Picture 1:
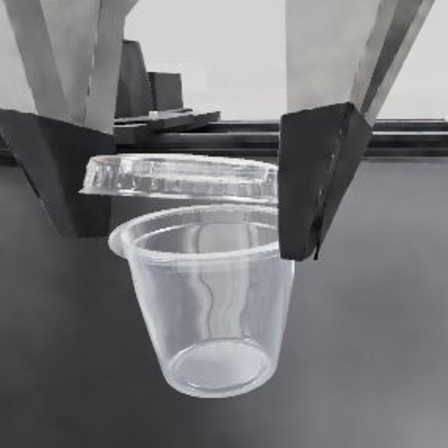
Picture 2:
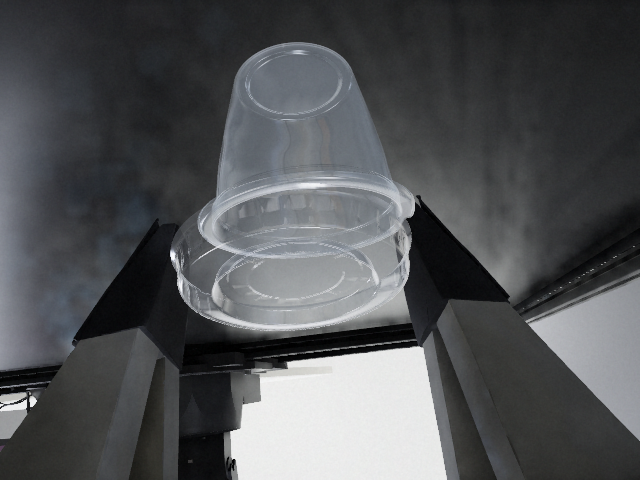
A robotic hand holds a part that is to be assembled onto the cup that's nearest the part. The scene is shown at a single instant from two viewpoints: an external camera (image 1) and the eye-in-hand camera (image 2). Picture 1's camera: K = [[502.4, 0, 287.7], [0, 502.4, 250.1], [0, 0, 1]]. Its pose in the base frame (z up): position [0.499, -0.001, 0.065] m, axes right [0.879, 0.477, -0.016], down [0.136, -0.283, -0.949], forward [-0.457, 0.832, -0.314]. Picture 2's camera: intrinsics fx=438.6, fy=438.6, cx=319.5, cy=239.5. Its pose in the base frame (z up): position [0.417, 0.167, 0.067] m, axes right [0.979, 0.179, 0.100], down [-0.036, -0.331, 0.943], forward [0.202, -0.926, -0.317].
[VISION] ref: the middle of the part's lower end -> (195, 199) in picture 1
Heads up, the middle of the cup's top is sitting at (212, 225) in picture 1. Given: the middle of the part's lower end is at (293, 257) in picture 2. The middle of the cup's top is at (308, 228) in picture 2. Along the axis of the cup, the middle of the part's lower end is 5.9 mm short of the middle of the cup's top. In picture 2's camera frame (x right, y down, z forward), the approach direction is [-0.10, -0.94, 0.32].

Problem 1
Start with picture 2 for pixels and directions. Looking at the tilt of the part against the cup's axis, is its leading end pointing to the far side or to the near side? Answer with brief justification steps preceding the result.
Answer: Leading end at (293, 257)
10 mm back along its center line: (297, 303)
If it were straight, that would be at (298, 307)
The difference has a component of 2.2 px to the near side
At about 0.95 px/mm, that's 2.2 / 0.95 = 2.3 mm
Its rear end leans asin(2.3 / 10) = 13° that way, so its leading end points to the far side
Final answer: far side
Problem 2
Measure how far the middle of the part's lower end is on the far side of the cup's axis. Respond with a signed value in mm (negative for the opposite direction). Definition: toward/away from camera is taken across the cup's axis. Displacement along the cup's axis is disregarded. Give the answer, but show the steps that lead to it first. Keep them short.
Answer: Picture 2: leading end at (293, 257), cup at (308, 228)
Picture 1: leading end at (195, 199), cup at (212, 225)
Let g be the gap along the axis, d the offset away from picture 2's camera, and s the offset to the right in picture 2
s ≈ -3.4 mm
In picture 2 it looks 5.6 mm out along the axis: 0.94 g + 0.34 d + 0.01 s = 5.6
In picture 1 it looks 6.0 mm out along the axis: 0.97 g - 0.23 d - 0.12 s = 6.0
Solving: g = 5.9 mm, d = 0.4 mm
Final answer: 0.4
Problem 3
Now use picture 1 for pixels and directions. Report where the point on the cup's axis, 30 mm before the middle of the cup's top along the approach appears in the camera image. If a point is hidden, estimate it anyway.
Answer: (202, 82)
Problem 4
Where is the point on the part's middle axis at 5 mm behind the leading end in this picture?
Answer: (196, 176)
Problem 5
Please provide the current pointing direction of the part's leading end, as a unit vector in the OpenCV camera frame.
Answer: [-0.06, 0.99, 0.10]
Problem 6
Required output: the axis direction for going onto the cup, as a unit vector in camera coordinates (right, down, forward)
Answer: [0.02, 0.95, 0.31]
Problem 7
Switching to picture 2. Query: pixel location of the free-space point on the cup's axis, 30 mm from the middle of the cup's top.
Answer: (323, 381)
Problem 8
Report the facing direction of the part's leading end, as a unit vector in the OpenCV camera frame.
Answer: [-0.10, -0.84, 0.53]
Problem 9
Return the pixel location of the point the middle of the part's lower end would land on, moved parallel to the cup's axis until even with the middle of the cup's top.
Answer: (291, 230)
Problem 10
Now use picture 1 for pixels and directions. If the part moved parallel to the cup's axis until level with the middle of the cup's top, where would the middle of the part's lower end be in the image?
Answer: (197, 225)
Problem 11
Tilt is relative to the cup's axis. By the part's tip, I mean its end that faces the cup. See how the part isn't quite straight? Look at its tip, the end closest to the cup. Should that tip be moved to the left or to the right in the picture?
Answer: Right
